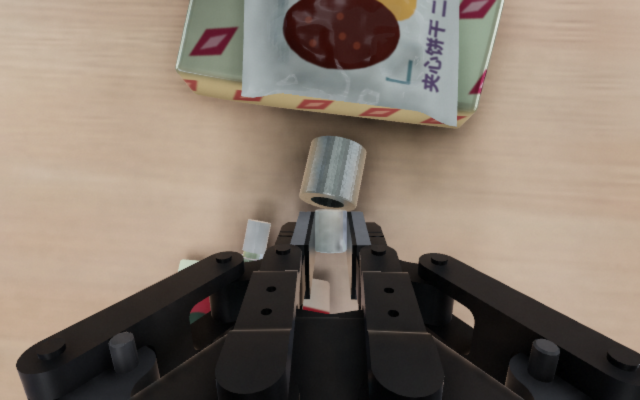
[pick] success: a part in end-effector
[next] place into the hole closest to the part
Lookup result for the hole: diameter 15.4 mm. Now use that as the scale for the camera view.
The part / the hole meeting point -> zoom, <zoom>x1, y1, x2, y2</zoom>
<zoom>270, 170, 370, 270</zoom>
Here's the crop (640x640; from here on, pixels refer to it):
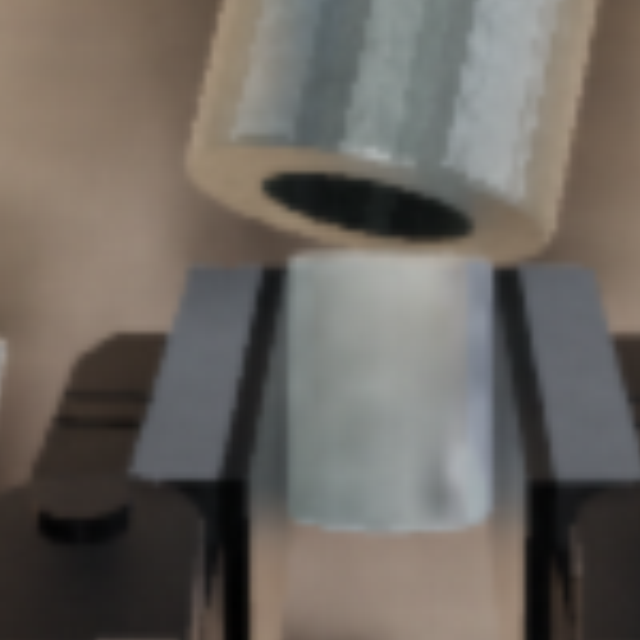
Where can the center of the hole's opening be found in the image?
(367, 208)
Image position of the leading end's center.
(389, 254)
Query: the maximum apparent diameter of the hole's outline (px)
218 px
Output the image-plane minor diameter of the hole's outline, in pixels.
54 px
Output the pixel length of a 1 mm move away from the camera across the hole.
3.5
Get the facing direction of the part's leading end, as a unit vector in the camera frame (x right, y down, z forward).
[0.01, -1.00, 0.00]
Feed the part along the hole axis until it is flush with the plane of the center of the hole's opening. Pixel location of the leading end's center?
(398, 208)
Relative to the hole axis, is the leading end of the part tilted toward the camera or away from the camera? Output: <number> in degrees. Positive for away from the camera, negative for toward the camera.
-15
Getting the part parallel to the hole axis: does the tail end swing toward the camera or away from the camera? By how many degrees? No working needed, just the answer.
Toward, 15°
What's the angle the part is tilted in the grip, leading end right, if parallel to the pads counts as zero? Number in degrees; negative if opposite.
0
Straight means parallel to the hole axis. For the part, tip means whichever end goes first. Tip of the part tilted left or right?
Left
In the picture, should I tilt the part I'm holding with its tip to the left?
No
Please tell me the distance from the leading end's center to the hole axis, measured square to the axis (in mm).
2.8 mm
